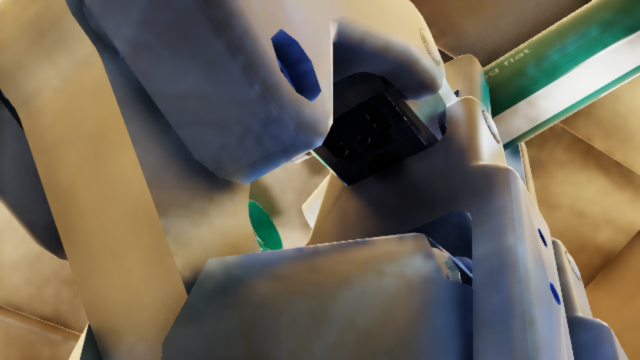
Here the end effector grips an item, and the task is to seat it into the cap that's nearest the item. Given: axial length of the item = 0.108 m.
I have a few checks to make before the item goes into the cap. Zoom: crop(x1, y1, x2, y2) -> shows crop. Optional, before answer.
crop(210, 170, 370, 330)
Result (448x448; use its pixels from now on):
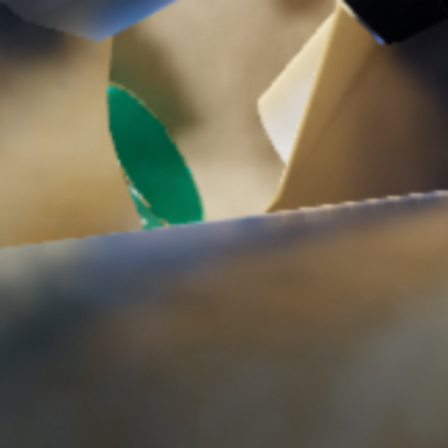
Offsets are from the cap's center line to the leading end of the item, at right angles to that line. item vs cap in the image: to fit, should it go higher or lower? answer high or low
high
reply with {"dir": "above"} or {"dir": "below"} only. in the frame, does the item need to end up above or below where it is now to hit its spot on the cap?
{"dir": "above"}
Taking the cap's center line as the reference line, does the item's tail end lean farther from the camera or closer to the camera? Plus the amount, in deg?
0°
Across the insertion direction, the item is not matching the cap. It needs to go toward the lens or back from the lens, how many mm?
Back from the lens, 2.0 mm.
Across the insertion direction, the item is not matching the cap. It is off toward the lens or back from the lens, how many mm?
Toward the lens, 2.0 mm.
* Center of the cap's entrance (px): [152, 160]
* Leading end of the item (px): [285, 140]
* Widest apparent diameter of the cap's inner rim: 171 px
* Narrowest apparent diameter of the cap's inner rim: 56 px
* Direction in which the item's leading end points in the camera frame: [-0.83, 0.51, 0.22]
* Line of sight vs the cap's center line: 71°
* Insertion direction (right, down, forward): [-0.82, 0.52, 0.22]
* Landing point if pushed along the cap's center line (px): [173, 209]
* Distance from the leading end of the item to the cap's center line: 4.9 mm
